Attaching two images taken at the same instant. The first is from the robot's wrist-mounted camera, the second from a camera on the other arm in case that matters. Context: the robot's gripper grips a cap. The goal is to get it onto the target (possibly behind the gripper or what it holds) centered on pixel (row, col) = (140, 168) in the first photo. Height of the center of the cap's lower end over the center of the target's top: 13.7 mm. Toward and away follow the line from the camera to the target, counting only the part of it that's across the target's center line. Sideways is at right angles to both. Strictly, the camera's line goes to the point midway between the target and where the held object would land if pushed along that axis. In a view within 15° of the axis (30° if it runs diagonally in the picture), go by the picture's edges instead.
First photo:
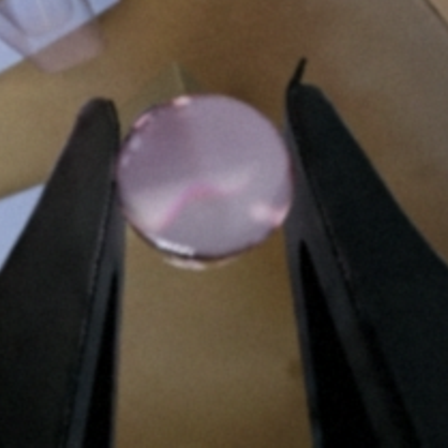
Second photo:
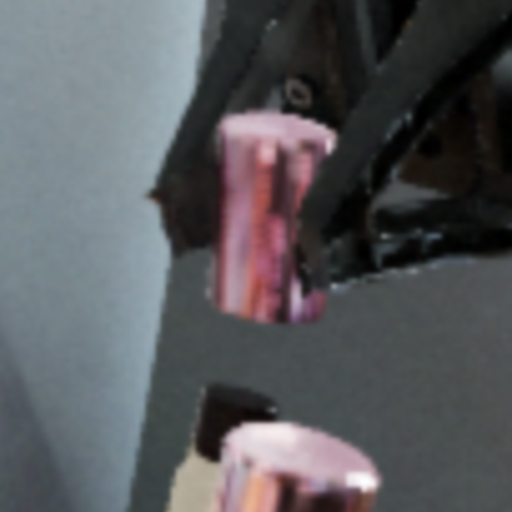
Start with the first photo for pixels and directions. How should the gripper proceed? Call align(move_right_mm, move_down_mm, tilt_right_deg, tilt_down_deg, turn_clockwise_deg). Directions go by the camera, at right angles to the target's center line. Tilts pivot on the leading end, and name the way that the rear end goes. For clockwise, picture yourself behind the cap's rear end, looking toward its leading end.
align(-4.8, -9.9, -1, 9, 0)
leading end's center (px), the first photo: [200, 204]
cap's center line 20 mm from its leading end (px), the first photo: [203, 186]
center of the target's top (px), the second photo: [241, 396]
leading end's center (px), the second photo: [266, 305]
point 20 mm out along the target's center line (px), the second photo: [264, 277]
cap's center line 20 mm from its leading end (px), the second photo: [275, 189]
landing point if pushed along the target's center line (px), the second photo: [251, 382]
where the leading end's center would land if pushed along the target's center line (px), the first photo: [199, 200]
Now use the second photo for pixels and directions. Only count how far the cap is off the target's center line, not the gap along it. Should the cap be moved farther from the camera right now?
No
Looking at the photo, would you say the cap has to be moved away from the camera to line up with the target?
No
